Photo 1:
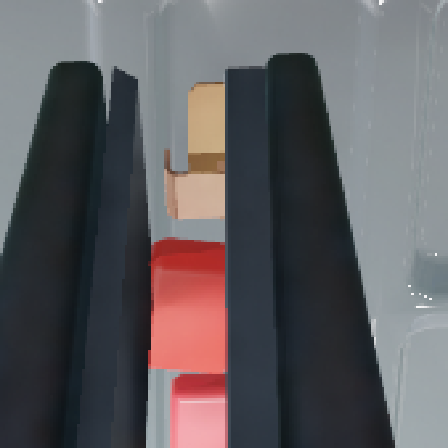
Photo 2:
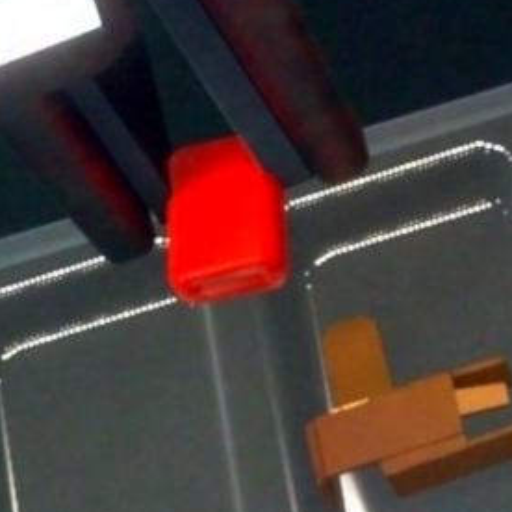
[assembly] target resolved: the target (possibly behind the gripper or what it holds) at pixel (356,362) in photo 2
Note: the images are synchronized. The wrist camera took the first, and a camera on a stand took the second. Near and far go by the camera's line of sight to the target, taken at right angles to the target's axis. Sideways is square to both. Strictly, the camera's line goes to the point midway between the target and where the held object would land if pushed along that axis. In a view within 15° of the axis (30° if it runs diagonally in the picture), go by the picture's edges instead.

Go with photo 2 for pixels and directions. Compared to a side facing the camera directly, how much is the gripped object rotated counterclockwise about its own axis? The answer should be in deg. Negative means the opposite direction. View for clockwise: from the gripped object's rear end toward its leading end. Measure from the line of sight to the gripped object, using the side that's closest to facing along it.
-27

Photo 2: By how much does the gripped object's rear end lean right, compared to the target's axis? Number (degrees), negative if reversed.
-2

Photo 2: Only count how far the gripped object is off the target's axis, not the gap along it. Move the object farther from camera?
Yes

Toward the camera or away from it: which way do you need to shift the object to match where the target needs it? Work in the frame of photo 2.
Away

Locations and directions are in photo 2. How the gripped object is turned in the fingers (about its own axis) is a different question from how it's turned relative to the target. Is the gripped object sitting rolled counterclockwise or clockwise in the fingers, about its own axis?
Clockwise

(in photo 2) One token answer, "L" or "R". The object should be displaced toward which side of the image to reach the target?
R
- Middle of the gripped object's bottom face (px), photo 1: x=192, y=286
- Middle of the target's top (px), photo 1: x=211, y=119
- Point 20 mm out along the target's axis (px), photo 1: x=216, y=252
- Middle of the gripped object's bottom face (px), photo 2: x=237, y=232
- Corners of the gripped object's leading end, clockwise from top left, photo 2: x=182, y=177, x=287, y=154, x=293, y=287, x=186, y=310
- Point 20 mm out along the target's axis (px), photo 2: x=272, y=223
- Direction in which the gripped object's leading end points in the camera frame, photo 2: [0.33, 0.49, 0.81]
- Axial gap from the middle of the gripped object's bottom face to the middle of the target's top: 22.5 mm
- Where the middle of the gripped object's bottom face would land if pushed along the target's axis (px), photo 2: x=332, y=388
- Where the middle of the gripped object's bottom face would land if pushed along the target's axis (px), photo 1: x=189, y=133
